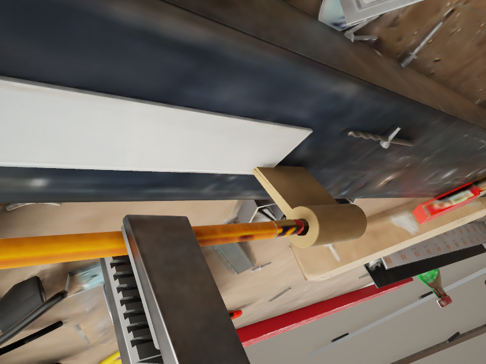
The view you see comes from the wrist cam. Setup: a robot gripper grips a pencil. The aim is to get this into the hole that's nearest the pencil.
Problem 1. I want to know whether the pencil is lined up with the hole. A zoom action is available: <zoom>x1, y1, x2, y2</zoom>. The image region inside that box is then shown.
<zoom>250, 180, 350, 280</zoom>
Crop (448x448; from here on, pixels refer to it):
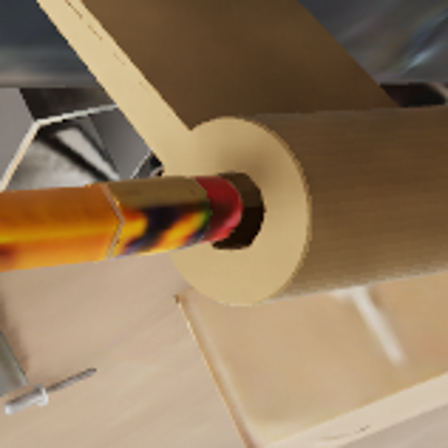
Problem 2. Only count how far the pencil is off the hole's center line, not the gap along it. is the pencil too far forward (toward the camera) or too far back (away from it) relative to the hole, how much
too far forward, 0.8 mm
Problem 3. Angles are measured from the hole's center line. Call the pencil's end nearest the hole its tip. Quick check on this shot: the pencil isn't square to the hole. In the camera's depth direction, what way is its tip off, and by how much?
Away from the camera, 4°
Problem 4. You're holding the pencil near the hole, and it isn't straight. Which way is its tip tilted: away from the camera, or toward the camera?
away
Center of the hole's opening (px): [230, 211]
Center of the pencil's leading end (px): [219, 208]
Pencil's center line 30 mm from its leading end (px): [48, 224]
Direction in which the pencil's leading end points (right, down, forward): [0.65, 0.03, 0.76]
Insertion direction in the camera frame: [0.71, 0.01, 0.71]
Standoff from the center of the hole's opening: 2.8 mm
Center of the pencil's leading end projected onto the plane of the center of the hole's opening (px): [235, 206]
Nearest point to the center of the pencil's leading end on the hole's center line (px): [214, 213]
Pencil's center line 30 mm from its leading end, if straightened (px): [32, 228]
